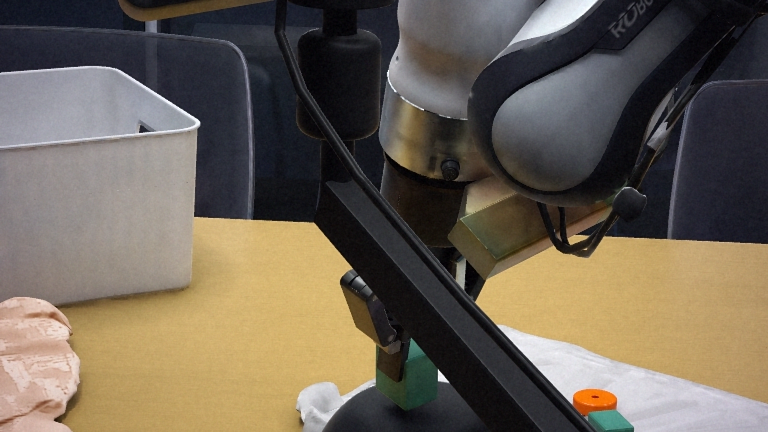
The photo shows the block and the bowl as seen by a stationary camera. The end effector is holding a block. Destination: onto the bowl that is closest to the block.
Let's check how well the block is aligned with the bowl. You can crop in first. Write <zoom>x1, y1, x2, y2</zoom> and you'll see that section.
<zoom>260, 132, 560, 432</zoom>
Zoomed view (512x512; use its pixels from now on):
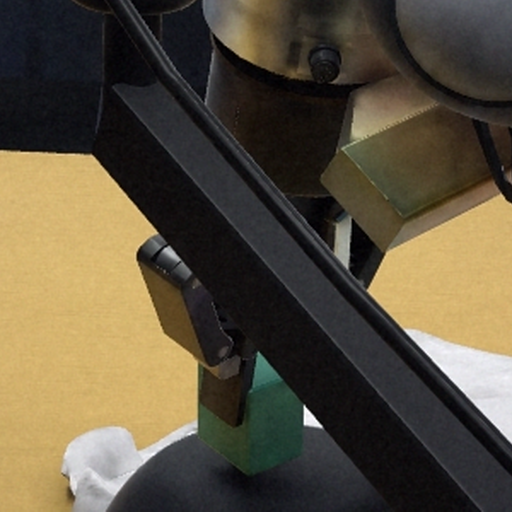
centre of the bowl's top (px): [277, 463]
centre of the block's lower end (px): [249, 447]
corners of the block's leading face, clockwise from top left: [195, 438], [250, 417], [304, 456], [248, 478]
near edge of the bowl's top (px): [276, 507]
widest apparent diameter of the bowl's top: 219 px
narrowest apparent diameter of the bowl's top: 86 px
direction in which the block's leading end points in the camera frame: [-0.01, 0.89, 0.46]
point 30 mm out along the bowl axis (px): [279, 396]
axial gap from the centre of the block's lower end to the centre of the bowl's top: 13 mm
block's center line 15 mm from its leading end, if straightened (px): [250, 413]
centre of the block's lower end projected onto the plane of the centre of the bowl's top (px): [248, 475]

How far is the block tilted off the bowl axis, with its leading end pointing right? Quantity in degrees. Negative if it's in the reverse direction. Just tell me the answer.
1

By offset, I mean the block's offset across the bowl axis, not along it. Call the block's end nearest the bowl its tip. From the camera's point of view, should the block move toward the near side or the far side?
Toward the far side.

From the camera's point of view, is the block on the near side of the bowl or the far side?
The near side.

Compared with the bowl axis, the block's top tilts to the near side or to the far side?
near side

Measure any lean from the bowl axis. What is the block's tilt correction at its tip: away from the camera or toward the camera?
The tip needs 10° toward the camera.

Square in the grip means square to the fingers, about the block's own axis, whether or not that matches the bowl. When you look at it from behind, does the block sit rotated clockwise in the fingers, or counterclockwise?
clockwise

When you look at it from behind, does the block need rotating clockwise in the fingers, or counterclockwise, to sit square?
counterclockwise
